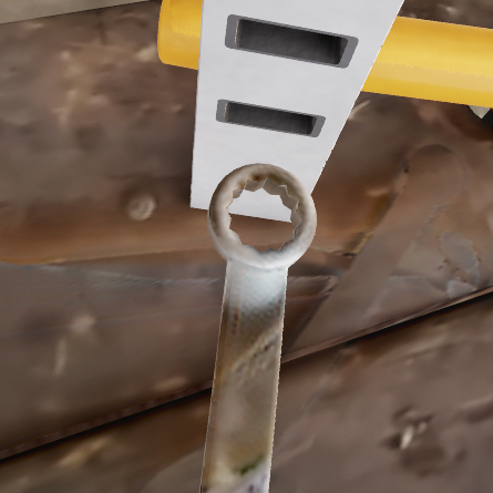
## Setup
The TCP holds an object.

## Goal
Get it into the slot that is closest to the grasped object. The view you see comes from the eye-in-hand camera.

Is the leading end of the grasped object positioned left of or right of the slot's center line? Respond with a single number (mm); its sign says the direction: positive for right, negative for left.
-1.7
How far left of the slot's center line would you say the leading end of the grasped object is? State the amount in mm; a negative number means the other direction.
+1.7
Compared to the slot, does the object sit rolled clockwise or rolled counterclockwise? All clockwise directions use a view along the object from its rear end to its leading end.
clockwise
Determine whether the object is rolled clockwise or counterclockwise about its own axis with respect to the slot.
clockwise
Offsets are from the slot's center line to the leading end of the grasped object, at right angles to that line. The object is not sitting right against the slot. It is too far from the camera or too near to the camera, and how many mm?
Too far from the camera, by 5.7 mm.
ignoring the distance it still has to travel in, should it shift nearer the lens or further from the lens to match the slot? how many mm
nearer the lens, 5.7 mm
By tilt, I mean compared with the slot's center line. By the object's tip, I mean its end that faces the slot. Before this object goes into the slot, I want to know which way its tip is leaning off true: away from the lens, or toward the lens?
Toward the lens
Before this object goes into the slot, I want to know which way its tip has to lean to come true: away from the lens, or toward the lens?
Away from the lens
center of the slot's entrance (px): [290, 42]
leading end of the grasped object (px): [266, 168]
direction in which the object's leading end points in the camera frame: [0.10, -0.92, 0.38]
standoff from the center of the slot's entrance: 29.2 mm
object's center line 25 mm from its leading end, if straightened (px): [250, 283]
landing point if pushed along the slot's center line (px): [280, 56]
